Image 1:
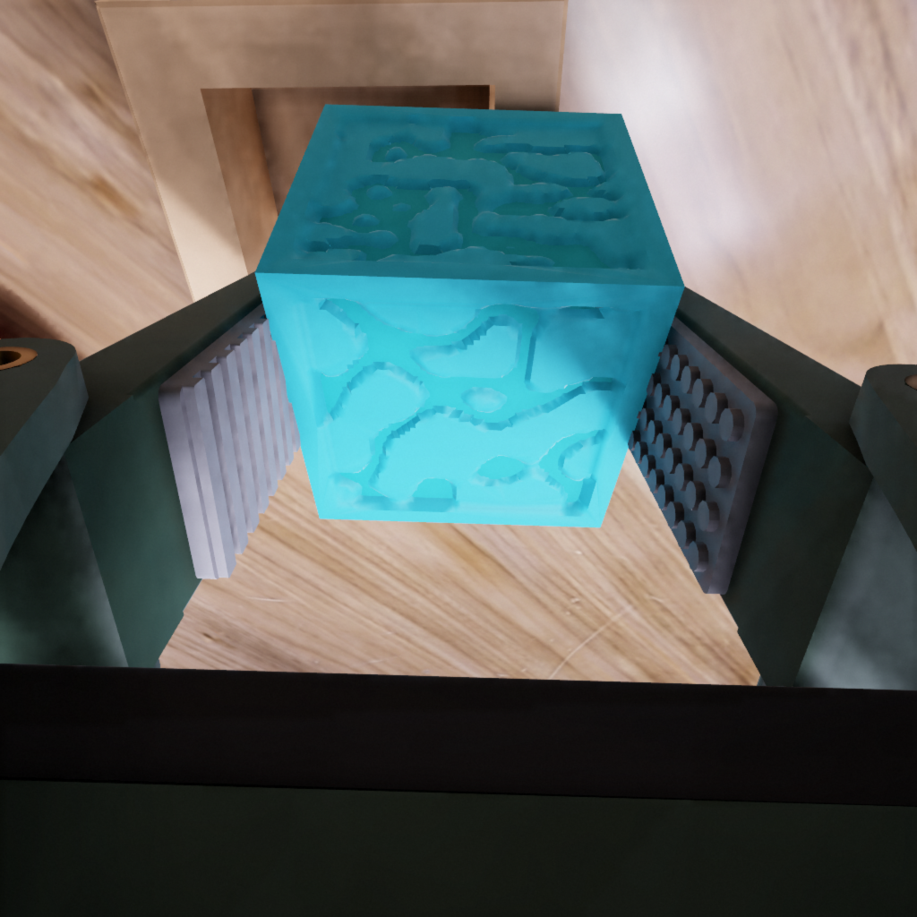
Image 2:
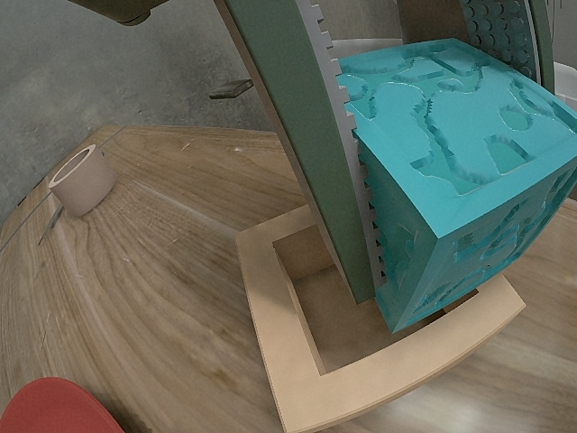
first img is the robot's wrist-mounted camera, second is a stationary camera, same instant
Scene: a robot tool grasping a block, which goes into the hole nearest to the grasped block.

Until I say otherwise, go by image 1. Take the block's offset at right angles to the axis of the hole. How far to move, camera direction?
4.1 mm away from the camera.

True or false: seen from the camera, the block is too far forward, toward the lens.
True

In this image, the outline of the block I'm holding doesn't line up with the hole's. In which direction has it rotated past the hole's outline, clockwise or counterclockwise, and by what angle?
Clockwise, 2.0°.

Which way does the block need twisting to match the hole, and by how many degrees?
Counterclockwise, 2.0°

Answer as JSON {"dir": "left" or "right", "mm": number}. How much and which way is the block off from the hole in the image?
{"dir": "right", "mm": 21.1}

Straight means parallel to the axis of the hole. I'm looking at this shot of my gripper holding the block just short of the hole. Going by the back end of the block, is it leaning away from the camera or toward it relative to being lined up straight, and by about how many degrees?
Away from the camera, 7.5°

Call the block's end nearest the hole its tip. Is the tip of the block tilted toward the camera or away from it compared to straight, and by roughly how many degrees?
Toward the camera, 7.5°
